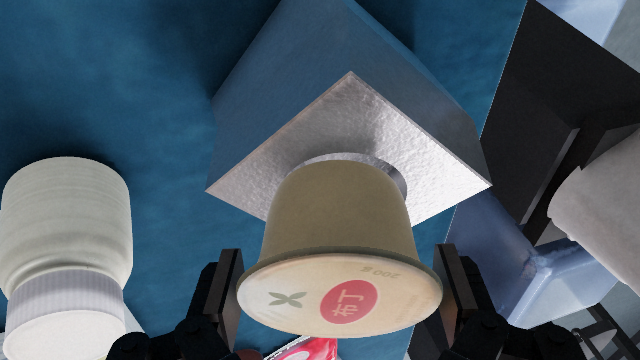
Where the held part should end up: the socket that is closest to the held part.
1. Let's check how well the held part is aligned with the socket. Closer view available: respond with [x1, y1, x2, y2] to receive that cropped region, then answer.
[170, 0, 510, 340]
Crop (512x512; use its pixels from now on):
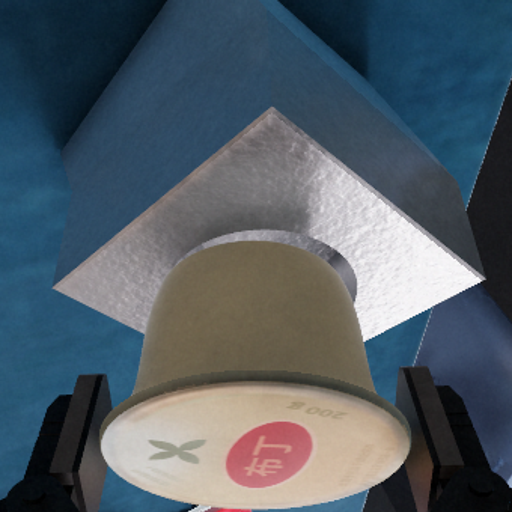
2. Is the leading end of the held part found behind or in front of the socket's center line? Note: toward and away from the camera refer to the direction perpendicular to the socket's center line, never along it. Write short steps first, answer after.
Leading end at (252, 295), socket at (261, 294)
Gap along the axis ≈ 16.3 mm
Pushed straight in, it lands at (251, 253)
Its miss has a component of 41.3 px toward the viewer
Scale that way ≈ 1.99 px/mm
Offset = 41.3 / 1.99 = 20.8 mm
Answer: In front
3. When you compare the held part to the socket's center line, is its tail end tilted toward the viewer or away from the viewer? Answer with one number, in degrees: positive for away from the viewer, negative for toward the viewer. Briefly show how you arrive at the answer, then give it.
If it were straight, the held part would be seen about 52° from end-on
It's seen about 54° from end-on
Its tail end leans 54 - 52 = 2° away from the viewer, so its leading end points toward the viewer
Answer: 2
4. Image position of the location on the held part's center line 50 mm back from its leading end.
(254, 456)
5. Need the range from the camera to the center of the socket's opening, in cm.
23.7 cm
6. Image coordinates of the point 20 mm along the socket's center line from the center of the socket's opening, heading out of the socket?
(263, 345)
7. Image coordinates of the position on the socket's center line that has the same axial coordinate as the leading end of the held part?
(262, 335)
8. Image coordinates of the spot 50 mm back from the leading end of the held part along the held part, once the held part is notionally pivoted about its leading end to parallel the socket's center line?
(255, 453)
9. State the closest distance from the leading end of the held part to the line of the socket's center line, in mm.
21.0 mm
